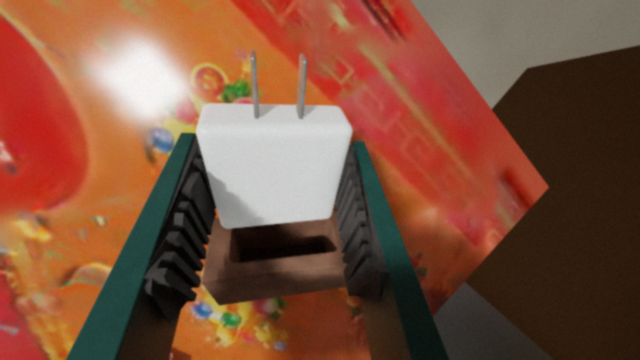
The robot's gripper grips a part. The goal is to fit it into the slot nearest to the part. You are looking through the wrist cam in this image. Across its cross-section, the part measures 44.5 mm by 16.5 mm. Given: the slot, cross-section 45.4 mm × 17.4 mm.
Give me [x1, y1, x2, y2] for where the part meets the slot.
[100, 0, 440, 340]
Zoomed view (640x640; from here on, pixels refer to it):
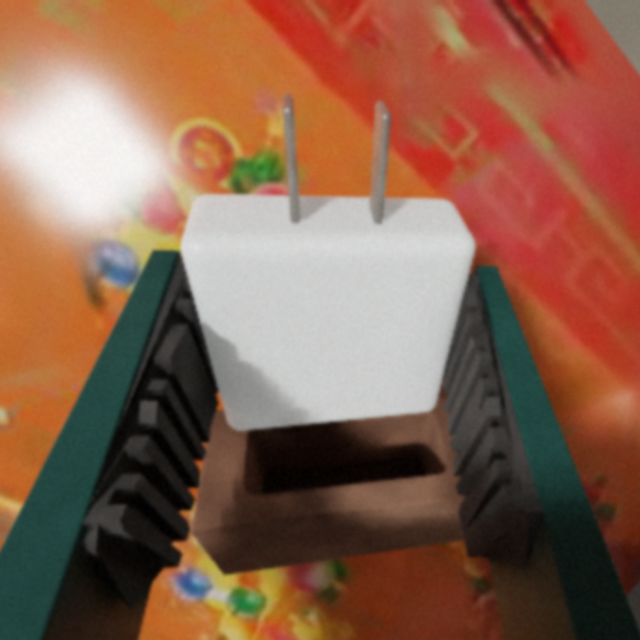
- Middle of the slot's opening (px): (348, 448)
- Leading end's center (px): (335, 397)
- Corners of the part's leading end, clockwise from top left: (236, 379), (419, 366), (434, 415), (231, 436)
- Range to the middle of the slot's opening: 10.6 cm
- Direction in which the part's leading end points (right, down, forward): [-0.12, 0.73, 0.67]
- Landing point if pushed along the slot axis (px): (335, 418)
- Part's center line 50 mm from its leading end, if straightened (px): (329, 201)
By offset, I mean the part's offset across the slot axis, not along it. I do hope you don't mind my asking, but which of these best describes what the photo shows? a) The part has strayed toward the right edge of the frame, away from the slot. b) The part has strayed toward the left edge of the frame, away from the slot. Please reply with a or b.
b
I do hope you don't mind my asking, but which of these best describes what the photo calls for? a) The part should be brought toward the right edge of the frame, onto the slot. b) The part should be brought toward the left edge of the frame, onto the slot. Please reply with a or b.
a
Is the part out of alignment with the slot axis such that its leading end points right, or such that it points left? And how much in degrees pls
Left, 1 degree
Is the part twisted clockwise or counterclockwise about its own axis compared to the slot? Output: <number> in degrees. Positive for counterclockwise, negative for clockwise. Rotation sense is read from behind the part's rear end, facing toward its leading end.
2
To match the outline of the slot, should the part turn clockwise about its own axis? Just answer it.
Yes
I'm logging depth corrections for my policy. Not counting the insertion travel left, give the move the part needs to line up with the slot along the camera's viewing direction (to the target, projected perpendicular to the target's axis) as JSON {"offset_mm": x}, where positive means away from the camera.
{"offset_mm": -8.2}
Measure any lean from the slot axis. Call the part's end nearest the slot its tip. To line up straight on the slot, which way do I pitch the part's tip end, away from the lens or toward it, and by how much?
Away from the lens, 5°
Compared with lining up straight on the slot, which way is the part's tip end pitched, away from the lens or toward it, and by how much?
Toward the lens, 5°
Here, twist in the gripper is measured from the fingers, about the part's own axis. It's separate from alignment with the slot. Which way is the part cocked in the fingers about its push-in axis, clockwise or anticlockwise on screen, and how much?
anticlockwise, 6°
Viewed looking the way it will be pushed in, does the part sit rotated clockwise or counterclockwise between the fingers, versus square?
counterclockwise
